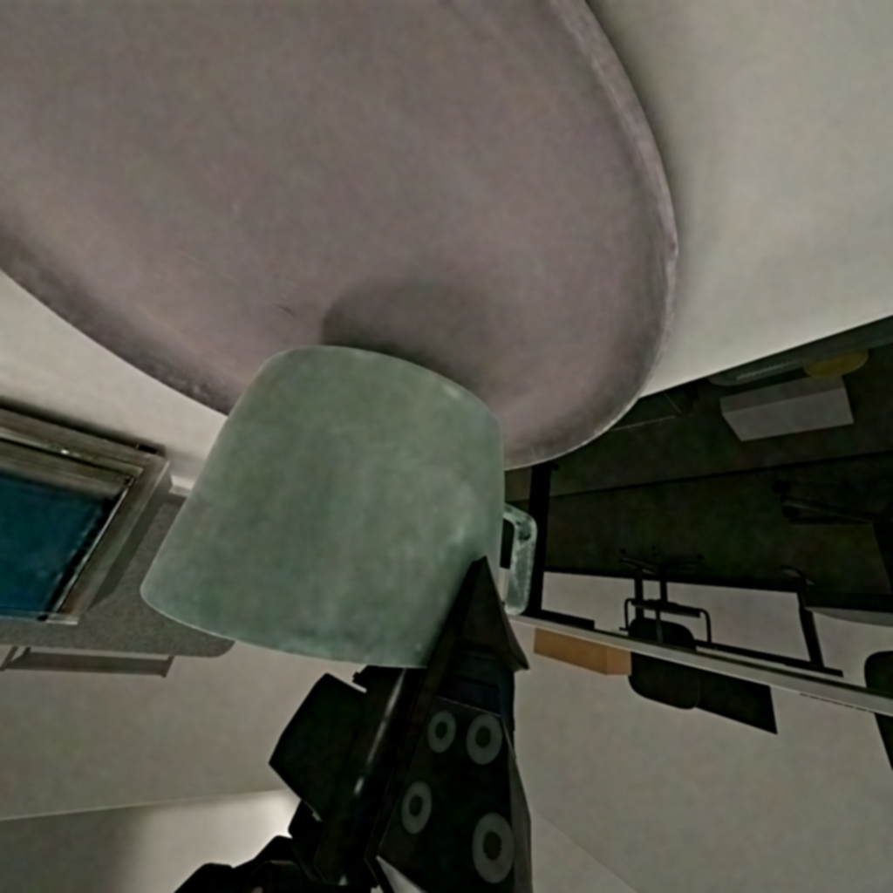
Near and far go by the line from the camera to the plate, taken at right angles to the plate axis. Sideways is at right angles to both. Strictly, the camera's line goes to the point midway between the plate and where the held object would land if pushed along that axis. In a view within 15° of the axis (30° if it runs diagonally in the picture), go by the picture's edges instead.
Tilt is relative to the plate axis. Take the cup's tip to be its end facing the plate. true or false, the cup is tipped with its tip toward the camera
true
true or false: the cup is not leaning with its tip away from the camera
true
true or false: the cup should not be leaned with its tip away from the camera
false
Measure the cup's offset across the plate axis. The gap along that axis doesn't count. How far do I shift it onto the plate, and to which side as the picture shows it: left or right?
30 mm to the left
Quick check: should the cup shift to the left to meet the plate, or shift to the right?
It should shift to the left.
